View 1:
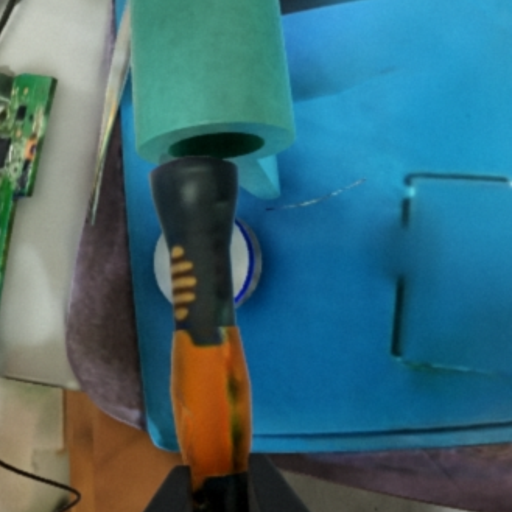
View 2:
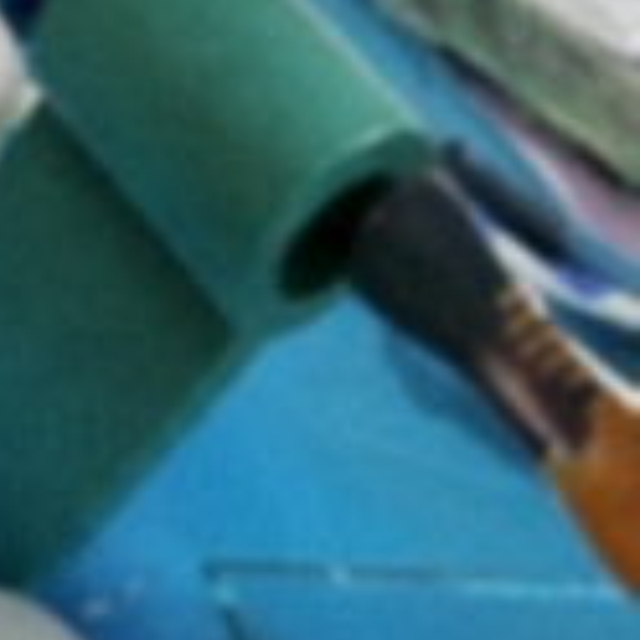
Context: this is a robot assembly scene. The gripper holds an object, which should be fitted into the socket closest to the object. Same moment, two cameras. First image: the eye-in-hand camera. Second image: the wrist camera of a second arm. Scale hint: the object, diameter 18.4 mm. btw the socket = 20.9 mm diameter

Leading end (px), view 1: (193, 164)
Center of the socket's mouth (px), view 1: (216, 147)
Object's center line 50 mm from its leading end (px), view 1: (213, 414)
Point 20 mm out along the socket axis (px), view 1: (225, 239)
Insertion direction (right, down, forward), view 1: [-0.10, -0.99, 0.08]
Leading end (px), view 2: (384, 222)
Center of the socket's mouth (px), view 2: (339, 238)
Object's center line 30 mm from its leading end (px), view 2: (558, 410)
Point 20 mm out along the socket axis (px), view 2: (441, 366)
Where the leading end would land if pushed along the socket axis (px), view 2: (359, 193)
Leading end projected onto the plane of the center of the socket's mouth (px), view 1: (191, 142)
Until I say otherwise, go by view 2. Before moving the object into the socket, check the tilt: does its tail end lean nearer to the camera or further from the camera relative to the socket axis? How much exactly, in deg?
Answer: Nearer, 0.8°
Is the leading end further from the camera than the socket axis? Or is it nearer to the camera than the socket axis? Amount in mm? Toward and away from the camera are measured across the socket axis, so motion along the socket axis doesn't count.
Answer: Nearer, 5.0 mm
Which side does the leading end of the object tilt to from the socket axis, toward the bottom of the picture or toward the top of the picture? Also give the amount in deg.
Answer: Down, 4.6°
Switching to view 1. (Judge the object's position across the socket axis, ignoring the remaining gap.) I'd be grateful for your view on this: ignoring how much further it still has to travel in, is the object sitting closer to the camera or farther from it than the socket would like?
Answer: closer
